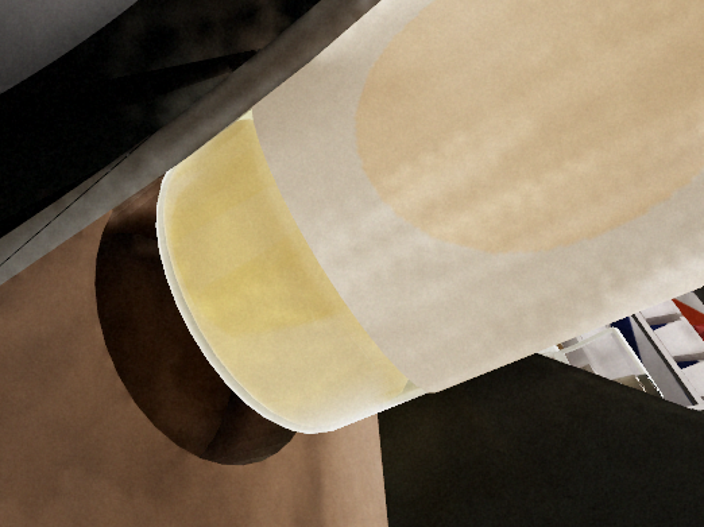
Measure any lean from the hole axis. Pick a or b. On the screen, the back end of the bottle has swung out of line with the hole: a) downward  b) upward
b
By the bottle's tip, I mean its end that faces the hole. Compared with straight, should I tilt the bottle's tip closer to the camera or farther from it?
Farther from the camera.
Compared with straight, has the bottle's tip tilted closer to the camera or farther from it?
Closer to the camera.
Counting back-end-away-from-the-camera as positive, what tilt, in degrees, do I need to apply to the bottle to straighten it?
-9 degrees
